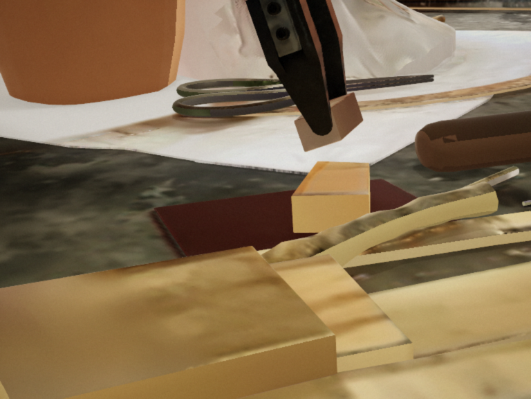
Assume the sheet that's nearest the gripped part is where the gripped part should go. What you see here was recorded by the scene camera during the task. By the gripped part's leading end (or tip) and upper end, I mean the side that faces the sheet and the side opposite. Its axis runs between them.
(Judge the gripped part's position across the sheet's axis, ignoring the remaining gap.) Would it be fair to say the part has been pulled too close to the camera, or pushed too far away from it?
pulled
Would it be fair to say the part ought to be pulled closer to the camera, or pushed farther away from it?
pushed
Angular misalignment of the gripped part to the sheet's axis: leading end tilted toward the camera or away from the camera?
Toward
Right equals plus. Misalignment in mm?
15 mm
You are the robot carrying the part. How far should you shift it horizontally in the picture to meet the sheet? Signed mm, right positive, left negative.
-15 mm
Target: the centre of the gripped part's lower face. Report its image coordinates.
x=335, y=136
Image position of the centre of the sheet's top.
x=305, y=218
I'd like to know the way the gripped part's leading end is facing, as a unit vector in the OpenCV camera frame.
[0.33, 0.93, 0.16]
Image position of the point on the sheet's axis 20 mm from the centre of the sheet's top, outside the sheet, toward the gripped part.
x=303, y=175
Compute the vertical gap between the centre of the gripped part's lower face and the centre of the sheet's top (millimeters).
38 mm
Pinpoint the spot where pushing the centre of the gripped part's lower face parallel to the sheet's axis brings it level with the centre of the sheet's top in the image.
x=338, y=218
